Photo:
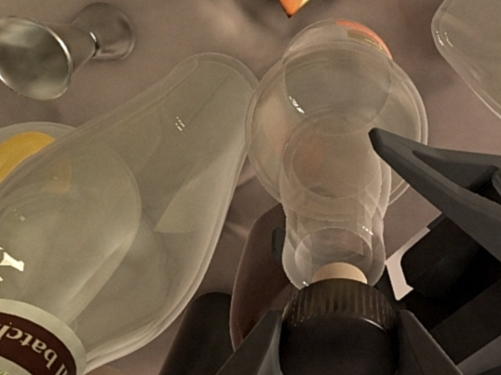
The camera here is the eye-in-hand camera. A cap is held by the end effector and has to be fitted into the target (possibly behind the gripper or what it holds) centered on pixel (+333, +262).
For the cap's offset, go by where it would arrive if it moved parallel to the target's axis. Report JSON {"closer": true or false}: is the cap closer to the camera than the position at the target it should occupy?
{"closer": false}

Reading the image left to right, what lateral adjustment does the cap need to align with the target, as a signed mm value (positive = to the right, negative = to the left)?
-1.6 mm

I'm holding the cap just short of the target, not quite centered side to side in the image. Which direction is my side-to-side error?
Rightward.

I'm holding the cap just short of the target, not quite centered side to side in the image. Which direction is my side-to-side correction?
Leftward.
